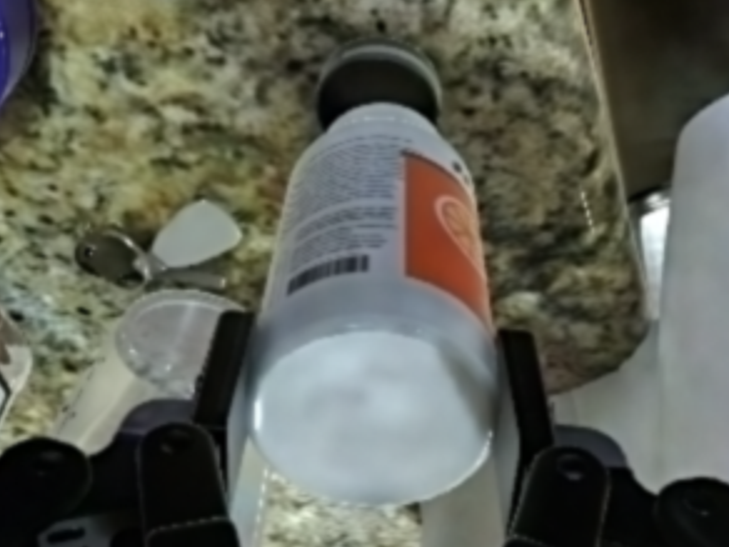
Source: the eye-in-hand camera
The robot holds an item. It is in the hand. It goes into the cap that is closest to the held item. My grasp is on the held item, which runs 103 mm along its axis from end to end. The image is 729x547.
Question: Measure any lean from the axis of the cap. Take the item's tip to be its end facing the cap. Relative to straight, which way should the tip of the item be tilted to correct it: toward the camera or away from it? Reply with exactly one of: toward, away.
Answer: toward

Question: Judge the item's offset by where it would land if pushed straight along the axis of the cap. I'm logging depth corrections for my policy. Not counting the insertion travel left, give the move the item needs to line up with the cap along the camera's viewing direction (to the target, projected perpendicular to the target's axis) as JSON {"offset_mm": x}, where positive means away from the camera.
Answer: {"offset_mm": 3.9}

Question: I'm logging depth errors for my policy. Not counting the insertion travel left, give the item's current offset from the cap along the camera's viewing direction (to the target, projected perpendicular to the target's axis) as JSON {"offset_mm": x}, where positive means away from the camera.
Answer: {"offset_mm": -3.9}

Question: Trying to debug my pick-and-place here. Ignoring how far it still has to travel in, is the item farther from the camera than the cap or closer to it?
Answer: Closer

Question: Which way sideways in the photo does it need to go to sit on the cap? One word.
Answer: left

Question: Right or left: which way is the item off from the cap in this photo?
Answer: It's off to the right.

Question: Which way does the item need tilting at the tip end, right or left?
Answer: Right
